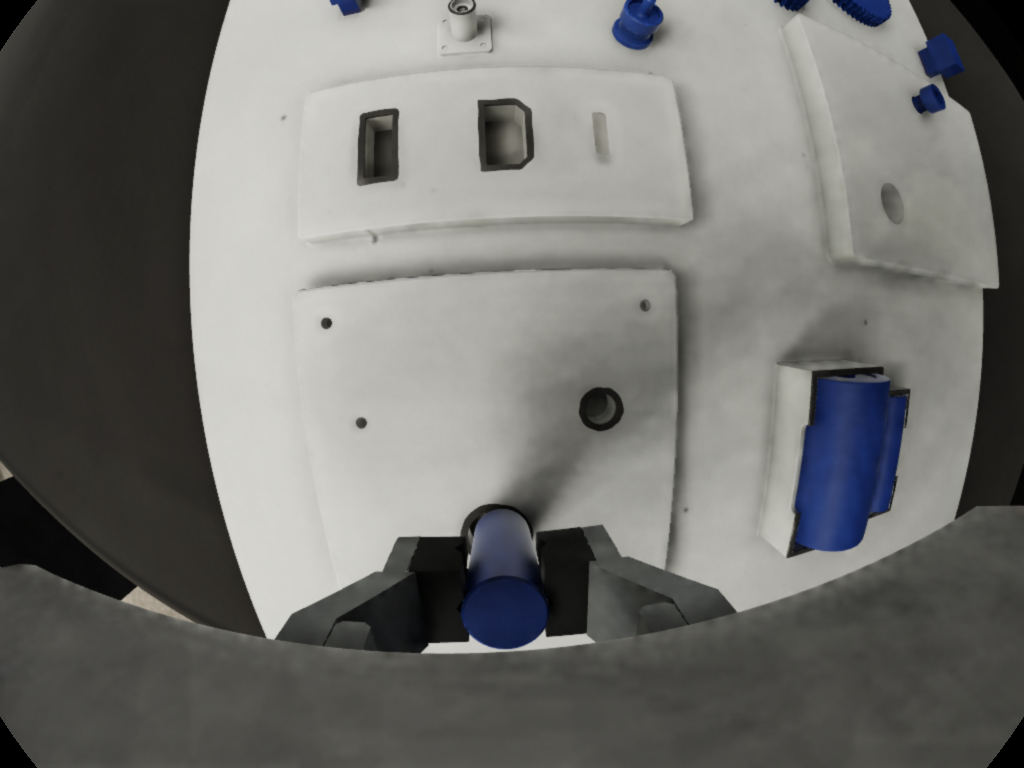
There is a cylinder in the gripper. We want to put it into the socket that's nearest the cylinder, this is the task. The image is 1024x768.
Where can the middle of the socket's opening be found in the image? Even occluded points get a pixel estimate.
(497, 536)
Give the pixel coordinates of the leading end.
(502, 534)
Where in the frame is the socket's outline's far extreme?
(497, 560)
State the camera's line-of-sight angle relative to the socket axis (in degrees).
29
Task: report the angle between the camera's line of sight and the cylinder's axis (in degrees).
18
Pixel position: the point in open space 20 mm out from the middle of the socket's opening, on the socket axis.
(497, 572)
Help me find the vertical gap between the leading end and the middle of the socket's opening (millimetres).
3.0
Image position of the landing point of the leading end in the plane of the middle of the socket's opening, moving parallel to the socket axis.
(501, 529)
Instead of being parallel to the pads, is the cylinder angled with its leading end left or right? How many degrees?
0 deg
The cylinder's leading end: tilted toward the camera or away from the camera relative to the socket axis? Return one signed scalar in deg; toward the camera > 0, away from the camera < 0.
-11
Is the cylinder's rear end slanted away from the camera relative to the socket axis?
No
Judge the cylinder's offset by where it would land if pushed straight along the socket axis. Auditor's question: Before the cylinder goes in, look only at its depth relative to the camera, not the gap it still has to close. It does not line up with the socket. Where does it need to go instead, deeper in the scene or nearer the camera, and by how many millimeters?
Deeper in the scene, 2.3 mm
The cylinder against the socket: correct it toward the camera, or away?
away
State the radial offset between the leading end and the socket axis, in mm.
2.7
